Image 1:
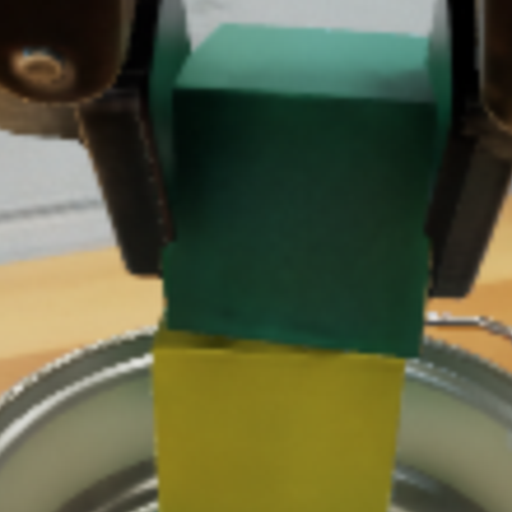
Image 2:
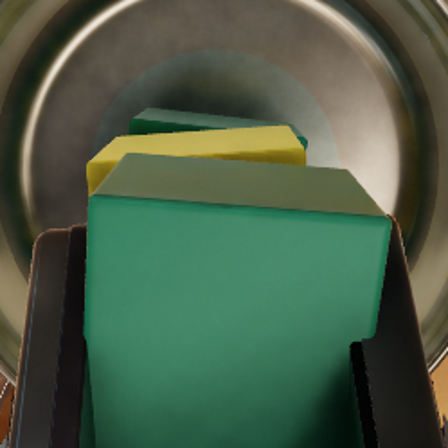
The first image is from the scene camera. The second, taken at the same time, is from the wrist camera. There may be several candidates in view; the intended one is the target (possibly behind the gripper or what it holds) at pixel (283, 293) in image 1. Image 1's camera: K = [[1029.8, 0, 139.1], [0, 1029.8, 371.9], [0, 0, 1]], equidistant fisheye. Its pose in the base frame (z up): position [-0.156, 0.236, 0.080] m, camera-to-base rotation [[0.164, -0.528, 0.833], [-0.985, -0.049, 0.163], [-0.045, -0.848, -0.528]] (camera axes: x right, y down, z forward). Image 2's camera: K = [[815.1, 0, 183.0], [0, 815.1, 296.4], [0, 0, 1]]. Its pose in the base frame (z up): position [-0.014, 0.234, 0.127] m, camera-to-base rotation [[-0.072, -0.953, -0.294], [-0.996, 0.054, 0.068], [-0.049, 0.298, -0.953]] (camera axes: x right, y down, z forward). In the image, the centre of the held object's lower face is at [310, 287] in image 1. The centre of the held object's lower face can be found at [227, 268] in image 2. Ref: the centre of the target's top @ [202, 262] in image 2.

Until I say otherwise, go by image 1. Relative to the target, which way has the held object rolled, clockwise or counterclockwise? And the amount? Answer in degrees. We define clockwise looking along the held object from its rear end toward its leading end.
clockwise, 8 degrees

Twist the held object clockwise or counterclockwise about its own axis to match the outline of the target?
counterclockwise

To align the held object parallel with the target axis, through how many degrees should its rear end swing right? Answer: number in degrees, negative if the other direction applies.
0

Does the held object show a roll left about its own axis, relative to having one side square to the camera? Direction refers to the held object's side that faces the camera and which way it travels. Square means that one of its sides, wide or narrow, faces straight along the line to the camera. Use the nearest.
yes

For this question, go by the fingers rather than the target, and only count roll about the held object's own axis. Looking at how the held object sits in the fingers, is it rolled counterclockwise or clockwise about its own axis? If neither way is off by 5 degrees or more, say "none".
clockwise

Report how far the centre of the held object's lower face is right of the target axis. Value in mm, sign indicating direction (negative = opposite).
3.3

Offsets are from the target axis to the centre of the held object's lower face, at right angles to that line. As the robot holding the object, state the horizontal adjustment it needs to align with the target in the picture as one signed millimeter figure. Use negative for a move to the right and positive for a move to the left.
+3.3 mm
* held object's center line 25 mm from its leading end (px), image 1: [315, 91]
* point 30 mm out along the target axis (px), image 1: [287, 56]
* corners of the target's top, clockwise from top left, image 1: [181, 239], [394, 248], [408, 360], [148, 347]
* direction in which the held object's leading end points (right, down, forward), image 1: [0.05, 0.84, 0.54]
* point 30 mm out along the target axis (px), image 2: [193, 340]
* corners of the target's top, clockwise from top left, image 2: [83, 161], [308, 146], [313, 358], [105, 368]
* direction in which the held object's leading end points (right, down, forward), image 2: [0.05, -0.31, 0.95]
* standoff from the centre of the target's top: 1.2 mm
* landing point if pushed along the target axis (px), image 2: [227, 265]
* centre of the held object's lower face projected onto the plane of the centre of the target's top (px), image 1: [310, 296]

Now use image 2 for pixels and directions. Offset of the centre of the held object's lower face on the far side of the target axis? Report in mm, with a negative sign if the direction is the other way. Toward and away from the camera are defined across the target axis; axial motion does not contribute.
0.2
